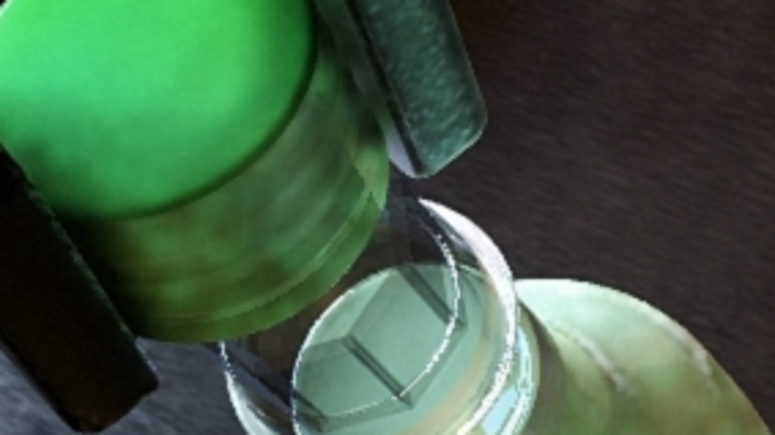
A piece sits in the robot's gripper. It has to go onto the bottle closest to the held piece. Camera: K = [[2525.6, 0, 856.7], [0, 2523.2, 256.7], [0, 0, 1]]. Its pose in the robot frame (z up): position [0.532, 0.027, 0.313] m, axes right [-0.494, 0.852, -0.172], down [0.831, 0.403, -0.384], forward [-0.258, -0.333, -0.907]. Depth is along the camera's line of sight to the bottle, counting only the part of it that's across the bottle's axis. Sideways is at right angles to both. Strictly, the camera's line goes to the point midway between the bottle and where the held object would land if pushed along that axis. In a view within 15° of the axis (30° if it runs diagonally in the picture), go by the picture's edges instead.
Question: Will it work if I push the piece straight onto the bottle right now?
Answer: No. Tilt the piece's top 7 degrees to the left and 3 degrees toward the viewer, pivoting on its lower end. Move the piece 2.0 mm toward the viewer. Then slide it straight on.

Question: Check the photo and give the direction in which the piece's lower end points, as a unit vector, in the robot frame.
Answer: [0.14, 0.01, -0.99]

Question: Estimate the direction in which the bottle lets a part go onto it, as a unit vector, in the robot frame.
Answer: [0.00, 0.00, -1.00]

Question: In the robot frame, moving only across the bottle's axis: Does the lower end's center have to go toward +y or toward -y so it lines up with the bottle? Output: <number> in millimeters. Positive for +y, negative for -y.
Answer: 2.1

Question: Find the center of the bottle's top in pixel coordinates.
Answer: [289, 253]

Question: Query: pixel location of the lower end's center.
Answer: [223, 195]

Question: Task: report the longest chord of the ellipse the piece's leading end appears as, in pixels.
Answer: 350

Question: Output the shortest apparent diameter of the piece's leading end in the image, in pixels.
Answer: 274

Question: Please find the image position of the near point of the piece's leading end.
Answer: [324, 297]

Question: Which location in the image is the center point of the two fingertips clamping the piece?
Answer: [216, 201]

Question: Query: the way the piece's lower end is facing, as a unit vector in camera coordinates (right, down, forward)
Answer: [0.11, 0.50, 0.86]

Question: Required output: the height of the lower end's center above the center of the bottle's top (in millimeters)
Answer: 9.0

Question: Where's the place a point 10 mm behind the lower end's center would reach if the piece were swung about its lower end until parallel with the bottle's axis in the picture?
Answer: [166, 138]

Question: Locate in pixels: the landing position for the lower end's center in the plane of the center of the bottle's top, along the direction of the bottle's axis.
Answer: [269, 242]
